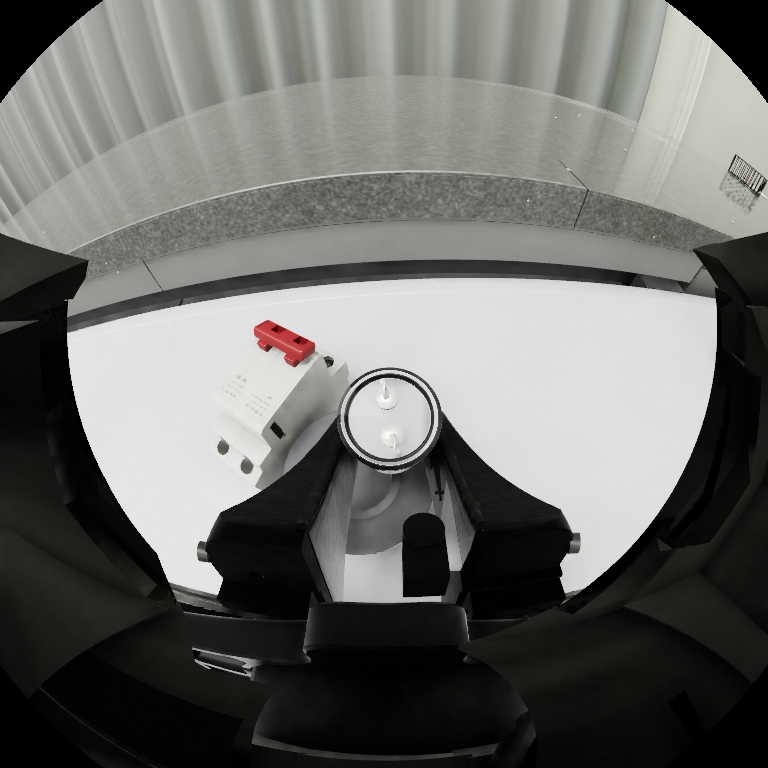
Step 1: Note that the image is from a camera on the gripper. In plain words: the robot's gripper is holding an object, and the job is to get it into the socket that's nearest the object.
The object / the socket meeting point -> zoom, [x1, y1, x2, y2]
[220, 290, 490, 560]
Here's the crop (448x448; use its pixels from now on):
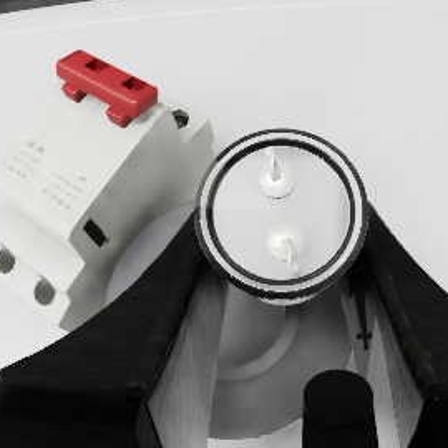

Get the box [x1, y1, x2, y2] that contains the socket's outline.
[170, 255, 285, 366]

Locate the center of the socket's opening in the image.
(227, 310)

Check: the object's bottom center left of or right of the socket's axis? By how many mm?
17 mm right

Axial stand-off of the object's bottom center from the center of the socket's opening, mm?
Can't tell exactly from nearly end-on: about 7 to 22 mm. A side view would settle it.

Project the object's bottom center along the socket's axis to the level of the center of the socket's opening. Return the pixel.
(284, 269)

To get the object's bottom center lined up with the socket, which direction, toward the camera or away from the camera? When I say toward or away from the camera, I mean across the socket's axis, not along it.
Toward

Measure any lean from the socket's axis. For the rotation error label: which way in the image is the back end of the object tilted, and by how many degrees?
Left, 3°

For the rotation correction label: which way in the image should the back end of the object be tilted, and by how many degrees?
Right, 3°

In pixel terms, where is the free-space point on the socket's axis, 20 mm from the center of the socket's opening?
(217, 290)

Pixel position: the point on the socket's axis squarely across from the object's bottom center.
(218, 291)

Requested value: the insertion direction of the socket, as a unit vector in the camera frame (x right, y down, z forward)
[0.04, 0.49, 0.87]

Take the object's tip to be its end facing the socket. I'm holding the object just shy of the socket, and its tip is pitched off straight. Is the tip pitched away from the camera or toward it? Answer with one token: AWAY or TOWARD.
AWAY
